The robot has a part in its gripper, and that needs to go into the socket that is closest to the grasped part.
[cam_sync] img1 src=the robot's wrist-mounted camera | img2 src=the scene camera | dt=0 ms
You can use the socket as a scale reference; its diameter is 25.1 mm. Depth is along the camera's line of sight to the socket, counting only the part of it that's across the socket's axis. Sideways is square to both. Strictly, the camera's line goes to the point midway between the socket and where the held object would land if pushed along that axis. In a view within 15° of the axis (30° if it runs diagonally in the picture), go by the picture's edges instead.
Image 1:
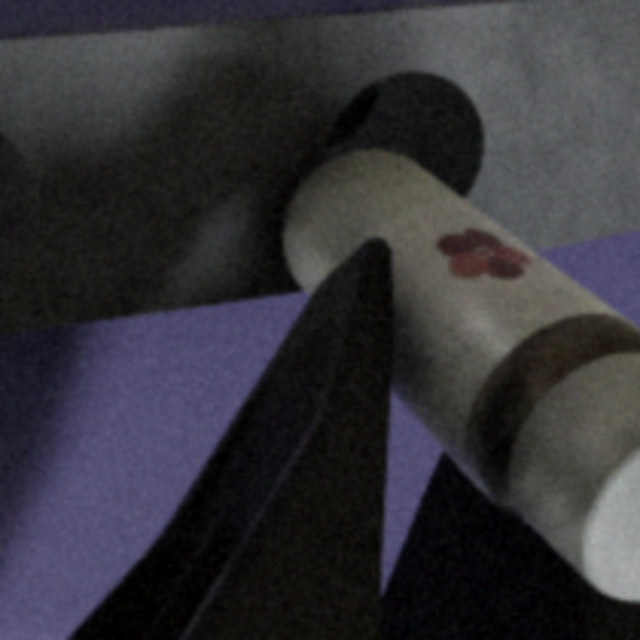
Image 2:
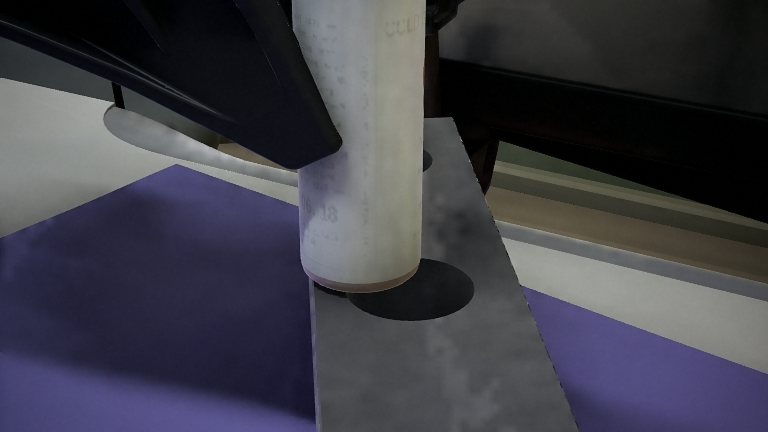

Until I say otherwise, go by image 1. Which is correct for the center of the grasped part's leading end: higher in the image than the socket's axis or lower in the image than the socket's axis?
Lower
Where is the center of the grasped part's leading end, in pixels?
(357, 223)
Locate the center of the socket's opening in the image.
(405, 156)
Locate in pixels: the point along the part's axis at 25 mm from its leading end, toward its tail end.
(433, 294)
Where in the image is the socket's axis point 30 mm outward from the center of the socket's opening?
(506, 233)
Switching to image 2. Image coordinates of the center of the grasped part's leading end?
(360, 267)
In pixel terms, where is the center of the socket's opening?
(409, 287)
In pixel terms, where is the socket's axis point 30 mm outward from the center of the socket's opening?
(410, 143)
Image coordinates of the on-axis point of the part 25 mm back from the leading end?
(360, 151)
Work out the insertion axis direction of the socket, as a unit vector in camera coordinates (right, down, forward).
[0.00, 0.90, 0.43]
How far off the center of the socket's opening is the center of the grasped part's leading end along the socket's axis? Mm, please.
0.7 mm
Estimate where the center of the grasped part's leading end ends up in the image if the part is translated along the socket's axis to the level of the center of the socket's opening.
(360, 270)
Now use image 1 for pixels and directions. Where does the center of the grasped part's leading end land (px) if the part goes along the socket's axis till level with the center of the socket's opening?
(355, 222)
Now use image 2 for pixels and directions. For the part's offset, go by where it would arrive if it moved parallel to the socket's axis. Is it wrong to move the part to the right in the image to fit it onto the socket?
No
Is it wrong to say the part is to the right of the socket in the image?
Yes
